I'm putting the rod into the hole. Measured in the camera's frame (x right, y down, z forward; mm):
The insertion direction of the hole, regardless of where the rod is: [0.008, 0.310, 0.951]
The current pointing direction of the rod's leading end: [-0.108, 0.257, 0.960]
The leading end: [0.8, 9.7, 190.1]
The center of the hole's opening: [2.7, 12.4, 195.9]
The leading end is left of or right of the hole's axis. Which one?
left
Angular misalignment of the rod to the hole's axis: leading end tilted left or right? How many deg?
7° left
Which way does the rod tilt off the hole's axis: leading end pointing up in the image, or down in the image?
up
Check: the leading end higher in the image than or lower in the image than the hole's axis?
higher
